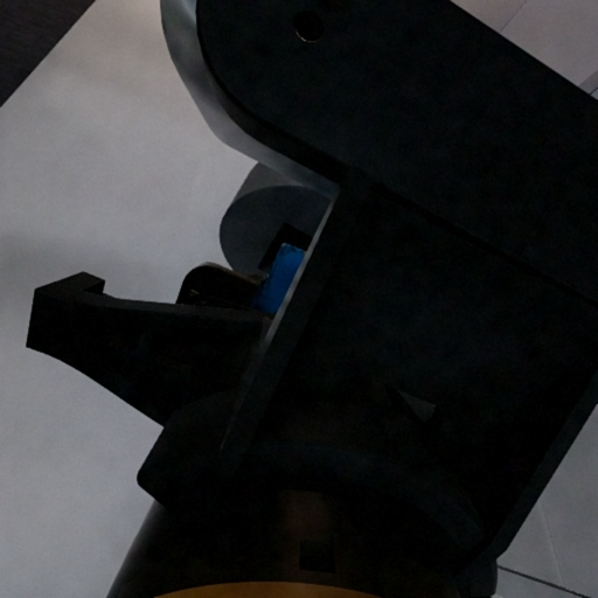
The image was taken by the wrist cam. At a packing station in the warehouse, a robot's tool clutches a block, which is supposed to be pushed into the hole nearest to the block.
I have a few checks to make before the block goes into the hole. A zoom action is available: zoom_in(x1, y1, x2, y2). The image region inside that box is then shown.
zoom_in(210, 110, 460, 360)
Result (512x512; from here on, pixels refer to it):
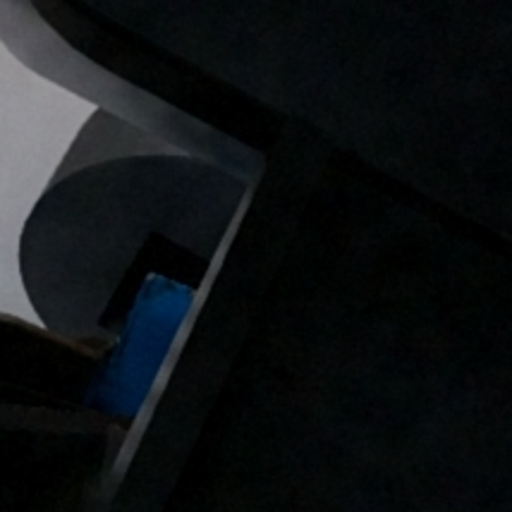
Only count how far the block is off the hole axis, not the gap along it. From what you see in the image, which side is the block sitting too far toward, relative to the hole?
The right
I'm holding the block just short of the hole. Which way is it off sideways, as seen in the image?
Right.
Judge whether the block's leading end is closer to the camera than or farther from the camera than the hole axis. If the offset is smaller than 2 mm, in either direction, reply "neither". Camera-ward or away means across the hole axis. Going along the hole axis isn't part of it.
neither
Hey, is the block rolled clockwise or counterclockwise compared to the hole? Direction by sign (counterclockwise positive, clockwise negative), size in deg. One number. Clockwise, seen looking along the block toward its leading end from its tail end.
+6
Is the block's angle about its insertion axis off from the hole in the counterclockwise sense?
Yes.
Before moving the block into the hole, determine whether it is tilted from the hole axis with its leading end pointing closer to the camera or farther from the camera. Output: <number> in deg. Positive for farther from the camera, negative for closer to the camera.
-4
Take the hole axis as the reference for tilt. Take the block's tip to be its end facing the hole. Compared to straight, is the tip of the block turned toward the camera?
Yes
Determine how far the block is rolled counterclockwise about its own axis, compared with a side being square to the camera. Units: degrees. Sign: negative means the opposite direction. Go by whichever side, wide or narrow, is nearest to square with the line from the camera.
-10
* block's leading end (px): (203, 347)
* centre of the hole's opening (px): (193, 320)
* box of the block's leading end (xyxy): [112, 267, 314, 407]
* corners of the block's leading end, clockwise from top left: (149, 267), (314, 341), (244, 407), (112, 351)
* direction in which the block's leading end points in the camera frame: [0.28, -0.83, 0.48]
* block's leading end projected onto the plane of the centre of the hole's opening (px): (210, 323)
